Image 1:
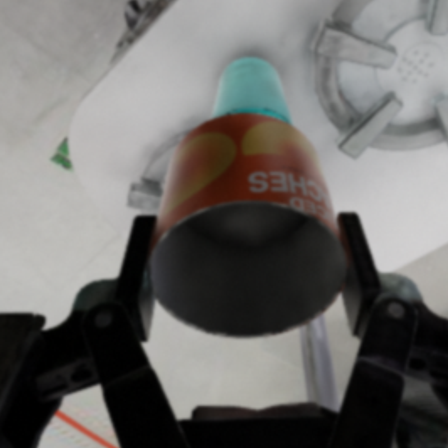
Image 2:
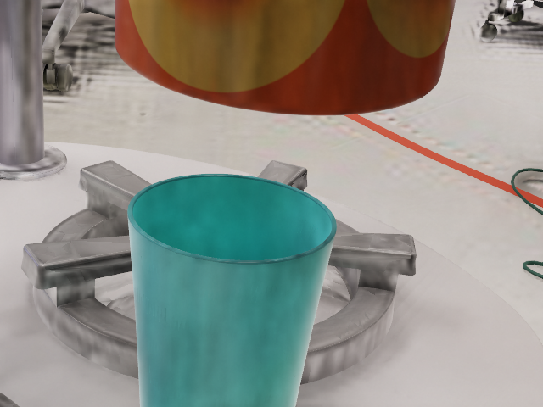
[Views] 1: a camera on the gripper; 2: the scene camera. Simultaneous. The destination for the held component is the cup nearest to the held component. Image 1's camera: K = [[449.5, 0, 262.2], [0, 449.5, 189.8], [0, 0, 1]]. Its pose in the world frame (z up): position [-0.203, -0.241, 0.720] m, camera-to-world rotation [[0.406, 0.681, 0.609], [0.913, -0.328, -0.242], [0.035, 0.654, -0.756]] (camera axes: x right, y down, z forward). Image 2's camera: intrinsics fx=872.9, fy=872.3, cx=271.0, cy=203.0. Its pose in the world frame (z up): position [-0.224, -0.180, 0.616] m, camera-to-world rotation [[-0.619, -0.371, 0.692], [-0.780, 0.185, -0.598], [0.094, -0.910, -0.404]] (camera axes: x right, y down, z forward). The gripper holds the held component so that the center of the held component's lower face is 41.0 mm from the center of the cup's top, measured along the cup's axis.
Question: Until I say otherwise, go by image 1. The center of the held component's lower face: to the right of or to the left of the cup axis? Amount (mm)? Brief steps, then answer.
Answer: Leading end at (245, 180), cup at (252, 148)
Gap along the axis ≈ 41.0 mm
Pushed straight on, it lands at (245, 127)
Its miss has a component of 6.7 px to the left
Scale that way ≈ 1.99 px/mm
Offset = 6.7 / 1.99 = 3.4 mm
Final answer: 3.4 mm left
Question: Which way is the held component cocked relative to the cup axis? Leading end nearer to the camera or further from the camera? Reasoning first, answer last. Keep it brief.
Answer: If it were straight, the held component would be seen about 40° from end-on
It's seen about 36° from end-on
Its back end leans 40 - 36 = 4° nearer to the camera, so its leading end points further from the camera
Final answer: Further
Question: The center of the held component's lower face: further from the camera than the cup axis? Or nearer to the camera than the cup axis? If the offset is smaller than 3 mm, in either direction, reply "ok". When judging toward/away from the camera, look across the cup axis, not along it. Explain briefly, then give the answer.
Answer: Image 1: leading end at (245, 180), cup at (252, 148)
Image 2: leading end at (278, 55), cup at (233, 212)
Let g be the gap along the axis, d the offset away from image 1's camera, and s the offset to the right in image 1
s ≈ -3.4 mm
In image 1 it looks 13.3 mm out along the axis: 0.58 g + 0.81 d + 0.01 s = 13.3
In image 2 it looks 32.3 mm out along the axis: 0.91 g + 0.41 d - 0.1 s = 32.3
Solving: g = 40.9 mm, d = -12.8 mm
Final answer: Nearer
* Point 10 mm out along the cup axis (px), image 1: (252, 160)
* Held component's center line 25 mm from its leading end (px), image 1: (246, 218)
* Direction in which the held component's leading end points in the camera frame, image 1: [-0.05, -0.60, 0.80]
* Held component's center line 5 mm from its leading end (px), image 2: (280, 31)
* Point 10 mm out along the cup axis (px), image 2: (236, 173)
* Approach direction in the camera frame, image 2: [-0.09, 0.91, 0.40]
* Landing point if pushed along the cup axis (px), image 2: (260, 237)
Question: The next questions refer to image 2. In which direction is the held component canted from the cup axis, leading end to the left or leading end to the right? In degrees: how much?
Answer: 0°
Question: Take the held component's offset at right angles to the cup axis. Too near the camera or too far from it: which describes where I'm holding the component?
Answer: Too near the camera.
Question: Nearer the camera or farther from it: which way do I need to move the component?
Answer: Farther from it.
